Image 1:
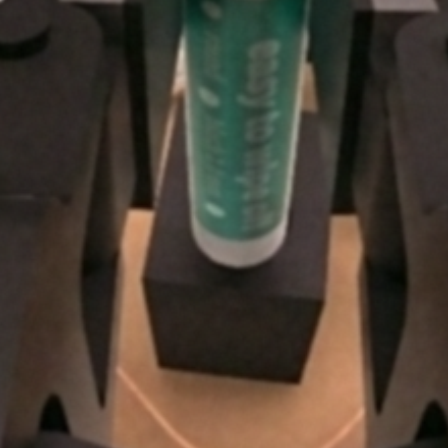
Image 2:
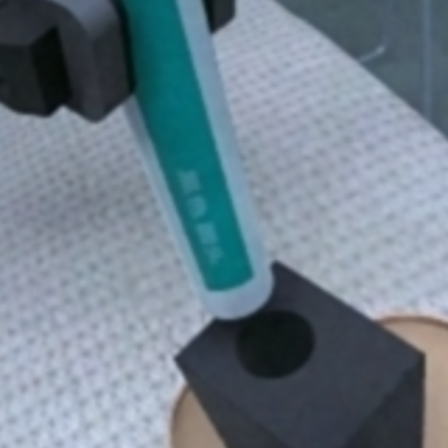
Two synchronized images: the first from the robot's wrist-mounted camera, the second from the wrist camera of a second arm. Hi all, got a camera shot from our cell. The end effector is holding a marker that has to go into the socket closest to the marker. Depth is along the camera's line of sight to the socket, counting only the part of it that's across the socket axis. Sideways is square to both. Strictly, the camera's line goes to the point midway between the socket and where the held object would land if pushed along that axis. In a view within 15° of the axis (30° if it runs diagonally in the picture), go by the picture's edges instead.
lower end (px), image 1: (239, 226)
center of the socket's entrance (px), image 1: (246, 214)
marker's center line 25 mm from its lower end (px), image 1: (241, 148)
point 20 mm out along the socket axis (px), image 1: (250, 160)
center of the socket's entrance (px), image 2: (274, 343)
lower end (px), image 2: (235, 288)
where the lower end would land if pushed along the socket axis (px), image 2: (247, 321)
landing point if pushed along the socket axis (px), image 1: (237, 256)
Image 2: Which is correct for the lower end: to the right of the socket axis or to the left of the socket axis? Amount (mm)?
4.2 mm left
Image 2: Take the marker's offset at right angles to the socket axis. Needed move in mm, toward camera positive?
8.5 mm
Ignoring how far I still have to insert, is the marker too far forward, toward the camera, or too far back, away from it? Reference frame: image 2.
It's too far back.
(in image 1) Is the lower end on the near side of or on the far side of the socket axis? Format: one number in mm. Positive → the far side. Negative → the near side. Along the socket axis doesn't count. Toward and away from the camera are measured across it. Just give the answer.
-9.4
